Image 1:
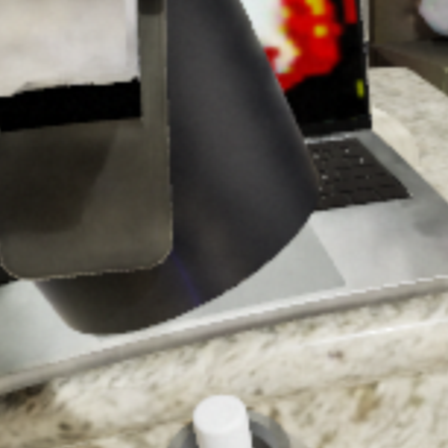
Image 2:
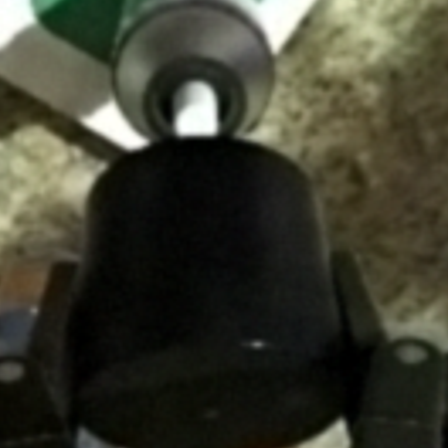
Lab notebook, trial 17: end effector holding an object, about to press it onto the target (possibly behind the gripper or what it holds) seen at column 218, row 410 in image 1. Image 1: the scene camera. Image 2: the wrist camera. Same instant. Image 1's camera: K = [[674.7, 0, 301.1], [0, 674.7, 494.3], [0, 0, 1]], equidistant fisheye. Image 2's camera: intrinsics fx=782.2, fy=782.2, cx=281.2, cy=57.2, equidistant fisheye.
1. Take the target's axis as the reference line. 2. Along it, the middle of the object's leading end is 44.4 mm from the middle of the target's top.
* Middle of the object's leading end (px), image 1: (182, 233)
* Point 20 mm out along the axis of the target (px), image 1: (203, 338)
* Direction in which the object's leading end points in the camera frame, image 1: [0.35, 0.55, 0.76]
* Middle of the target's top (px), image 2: (195, 126)
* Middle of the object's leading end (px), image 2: (202, 217)
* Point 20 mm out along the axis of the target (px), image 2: (197, 163)
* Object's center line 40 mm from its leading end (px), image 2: (209, 380)
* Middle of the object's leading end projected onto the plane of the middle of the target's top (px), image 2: (197, 127)
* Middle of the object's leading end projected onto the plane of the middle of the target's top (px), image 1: (217, 412)
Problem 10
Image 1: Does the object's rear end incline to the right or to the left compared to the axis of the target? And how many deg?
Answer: Left, 17.2 degrees
